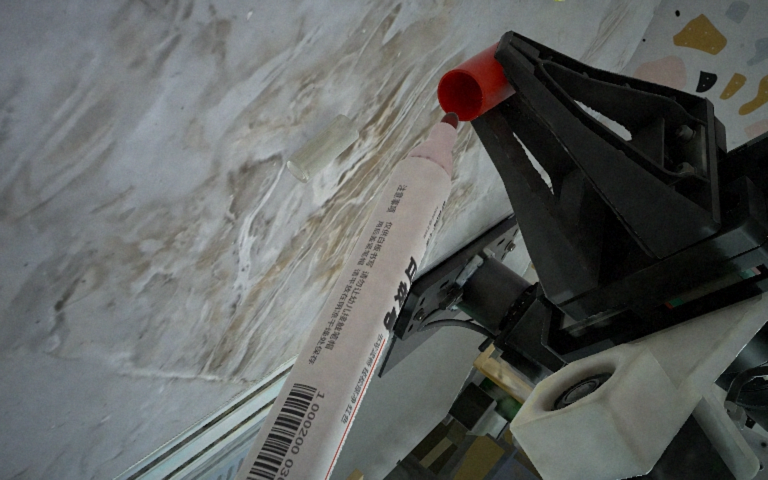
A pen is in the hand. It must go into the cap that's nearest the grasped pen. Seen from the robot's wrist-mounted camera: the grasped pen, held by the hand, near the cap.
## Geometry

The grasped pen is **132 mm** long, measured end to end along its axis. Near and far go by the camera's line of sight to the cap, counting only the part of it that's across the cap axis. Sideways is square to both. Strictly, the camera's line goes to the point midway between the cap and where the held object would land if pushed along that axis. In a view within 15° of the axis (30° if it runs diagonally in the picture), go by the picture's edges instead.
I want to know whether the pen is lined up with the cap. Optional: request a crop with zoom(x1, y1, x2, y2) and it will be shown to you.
zoom(340, 40, 510, 210)
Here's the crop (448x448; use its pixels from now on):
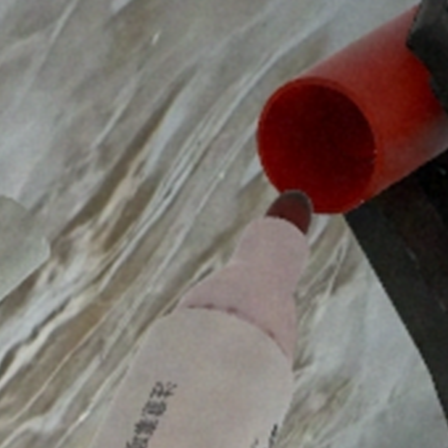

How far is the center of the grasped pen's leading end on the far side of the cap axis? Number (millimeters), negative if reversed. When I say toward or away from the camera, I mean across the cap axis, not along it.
-0.8

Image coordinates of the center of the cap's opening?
(317, 147)

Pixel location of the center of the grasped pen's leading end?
(299, 195)

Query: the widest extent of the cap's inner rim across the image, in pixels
123

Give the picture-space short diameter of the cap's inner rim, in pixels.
106

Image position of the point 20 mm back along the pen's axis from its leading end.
(239, 322)

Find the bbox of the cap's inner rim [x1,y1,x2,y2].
[263, 86, 373, 206]

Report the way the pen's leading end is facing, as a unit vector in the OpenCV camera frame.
[0.35, -0.74, 0.57]

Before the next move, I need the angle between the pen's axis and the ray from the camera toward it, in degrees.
43

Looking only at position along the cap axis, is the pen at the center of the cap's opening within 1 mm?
no

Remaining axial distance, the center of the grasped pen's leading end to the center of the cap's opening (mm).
9.5 mm

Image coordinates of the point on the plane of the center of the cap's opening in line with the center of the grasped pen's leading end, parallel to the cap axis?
(338, 168)
